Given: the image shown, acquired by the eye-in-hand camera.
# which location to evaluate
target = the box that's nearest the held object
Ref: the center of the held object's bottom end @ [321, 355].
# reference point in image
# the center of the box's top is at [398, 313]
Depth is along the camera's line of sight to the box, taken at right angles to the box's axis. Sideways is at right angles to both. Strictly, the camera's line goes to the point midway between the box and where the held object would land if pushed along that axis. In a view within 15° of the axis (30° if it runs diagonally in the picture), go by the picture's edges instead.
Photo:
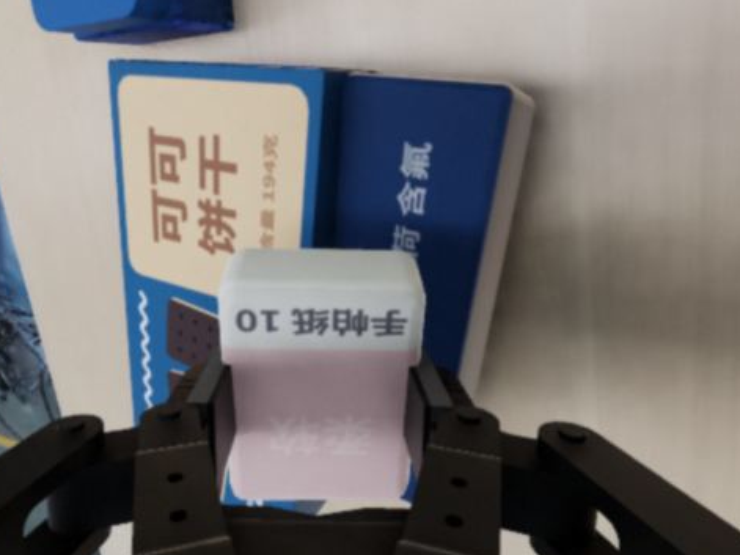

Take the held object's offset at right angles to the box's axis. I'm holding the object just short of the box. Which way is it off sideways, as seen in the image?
Left.

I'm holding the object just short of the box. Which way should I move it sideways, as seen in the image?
Right.

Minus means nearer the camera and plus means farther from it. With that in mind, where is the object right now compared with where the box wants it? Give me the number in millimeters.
+6.6 mm

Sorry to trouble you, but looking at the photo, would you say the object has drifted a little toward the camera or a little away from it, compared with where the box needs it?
away

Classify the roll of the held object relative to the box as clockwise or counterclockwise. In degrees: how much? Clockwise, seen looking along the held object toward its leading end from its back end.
0 deg

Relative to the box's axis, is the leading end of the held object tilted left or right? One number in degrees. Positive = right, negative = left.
-26
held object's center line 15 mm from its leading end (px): [321, 387]
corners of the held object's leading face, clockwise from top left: [231, 245], [416, 248], [396, 447], [243, 443]
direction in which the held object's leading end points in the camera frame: [0.02, -0.42, 0.91]
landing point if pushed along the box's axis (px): [371, 308]
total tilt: 28 deg
